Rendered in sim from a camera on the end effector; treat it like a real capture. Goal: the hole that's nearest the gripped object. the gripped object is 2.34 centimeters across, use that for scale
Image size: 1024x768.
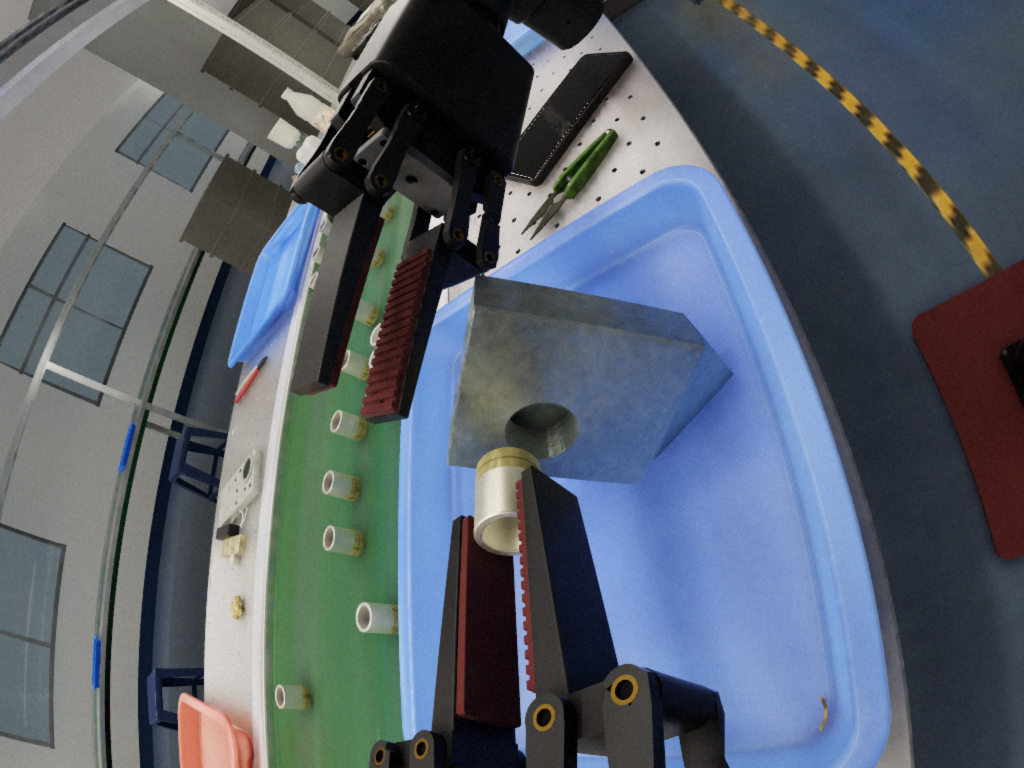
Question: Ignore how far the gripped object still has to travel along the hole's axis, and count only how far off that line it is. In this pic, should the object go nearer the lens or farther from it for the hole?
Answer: Nearer
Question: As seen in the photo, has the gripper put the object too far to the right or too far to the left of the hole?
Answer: It has put it too far to the left.
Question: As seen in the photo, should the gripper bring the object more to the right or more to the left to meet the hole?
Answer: It should bring it more to the right.
